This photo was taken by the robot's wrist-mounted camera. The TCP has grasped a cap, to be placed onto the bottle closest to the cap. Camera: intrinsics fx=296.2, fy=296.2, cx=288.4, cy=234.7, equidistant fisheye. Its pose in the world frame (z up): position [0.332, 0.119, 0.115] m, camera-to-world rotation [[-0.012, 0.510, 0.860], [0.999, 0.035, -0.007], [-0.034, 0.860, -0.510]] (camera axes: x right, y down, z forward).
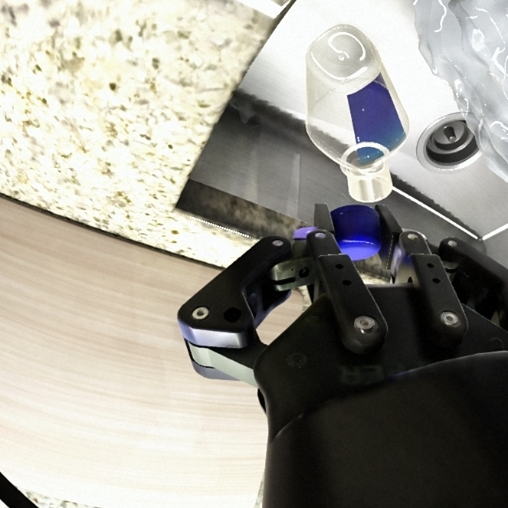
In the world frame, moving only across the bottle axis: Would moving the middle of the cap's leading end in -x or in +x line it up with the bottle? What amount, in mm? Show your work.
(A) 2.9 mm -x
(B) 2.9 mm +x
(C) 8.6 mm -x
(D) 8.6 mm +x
Move right ≈ 12.7 mm, along [-0.29, 0.96, 0.00]
Move away from the camera ≈ -5.1 mm, along [0.96, 0.29, 0.00]
x: 12.7 × -0.29 + -5.1 × 0.96 = -8.6 mm
Answer: C

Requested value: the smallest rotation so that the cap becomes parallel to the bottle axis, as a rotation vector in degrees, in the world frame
[1, -4, 0]

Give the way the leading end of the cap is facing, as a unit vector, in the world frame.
[-0.07, -0.01, -1.00]

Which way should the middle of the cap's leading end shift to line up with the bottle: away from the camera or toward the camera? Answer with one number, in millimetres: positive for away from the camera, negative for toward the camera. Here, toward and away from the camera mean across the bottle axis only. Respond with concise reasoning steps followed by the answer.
Leading end at [352, 218], bottle at [370, 188]
Gap along the axis ≈ 15.2 mm
Pushed straight on, it lands at [349, 197]
Its miss has a component of 5.5 px away from the camera
Scale that way ≈ 1.08 px/mm
Offset = 5.5 / 1.08 = 5.1 mm
Answer: -5.1

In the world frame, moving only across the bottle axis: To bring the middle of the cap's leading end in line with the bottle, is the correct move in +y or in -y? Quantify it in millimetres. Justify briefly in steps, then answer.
Move right ≈ 12.7 mm, along [-0.29, 0.96, 0.00]
Move away from the camera ≈ -5.1 mm, along [0.96, 0.29, 0.00]
y: 12.7 × 0.96 + -5.1 × 0.29 = 10.7 mm
Answer: +y, 10.7 mm

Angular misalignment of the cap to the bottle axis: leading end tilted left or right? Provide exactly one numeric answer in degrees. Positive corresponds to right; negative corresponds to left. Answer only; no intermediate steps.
0

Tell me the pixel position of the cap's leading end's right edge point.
[378, 215]

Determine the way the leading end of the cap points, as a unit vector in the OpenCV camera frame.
[0.02, -0.89, 0.45]

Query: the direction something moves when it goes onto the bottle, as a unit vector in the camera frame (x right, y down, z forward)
[0.03, -0.86, 0.51]

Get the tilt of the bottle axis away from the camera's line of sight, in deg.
51 deg

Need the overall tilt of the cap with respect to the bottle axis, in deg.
4 deg
